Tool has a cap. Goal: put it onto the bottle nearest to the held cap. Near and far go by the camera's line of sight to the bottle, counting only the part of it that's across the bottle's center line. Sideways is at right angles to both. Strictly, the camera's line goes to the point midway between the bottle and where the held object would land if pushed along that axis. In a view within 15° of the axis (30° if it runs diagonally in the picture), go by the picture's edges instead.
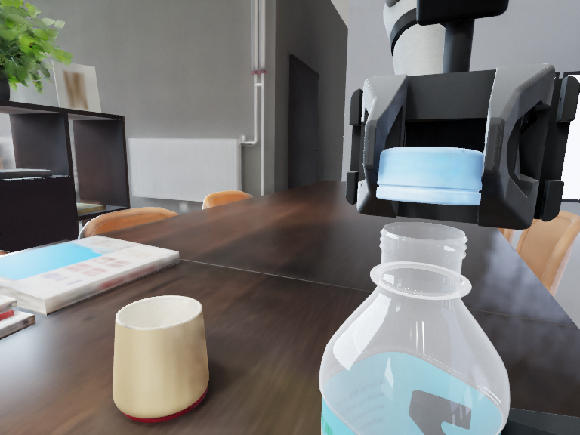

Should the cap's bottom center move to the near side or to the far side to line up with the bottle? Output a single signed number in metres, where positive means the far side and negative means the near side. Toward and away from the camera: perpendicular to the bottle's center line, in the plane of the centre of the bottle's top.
0.002
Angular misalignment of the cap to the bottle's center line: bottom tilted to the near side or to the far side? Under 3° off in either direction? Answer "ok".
near side
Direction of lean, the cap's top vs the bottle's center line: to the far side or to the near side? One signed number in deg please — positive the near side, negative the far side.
-5.2
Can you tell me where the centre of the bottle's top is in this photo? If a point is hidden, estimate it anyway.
(422, 231)
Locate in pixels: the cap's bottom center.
(425, 201)
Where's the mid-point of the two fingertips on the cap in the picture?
(427, 146)
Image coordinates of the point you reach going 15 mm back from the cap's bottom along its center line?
(430, 153)
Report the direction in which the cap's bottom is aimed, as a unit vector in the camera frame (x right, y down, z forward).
[-0.06, 0.99, 0.11]
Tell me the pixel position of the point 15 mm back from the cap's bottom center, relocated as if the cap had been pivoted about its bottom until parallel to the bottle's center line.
(429, 153)
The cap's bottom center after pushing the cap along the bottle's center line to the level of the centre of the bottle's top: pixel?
(422, 233)
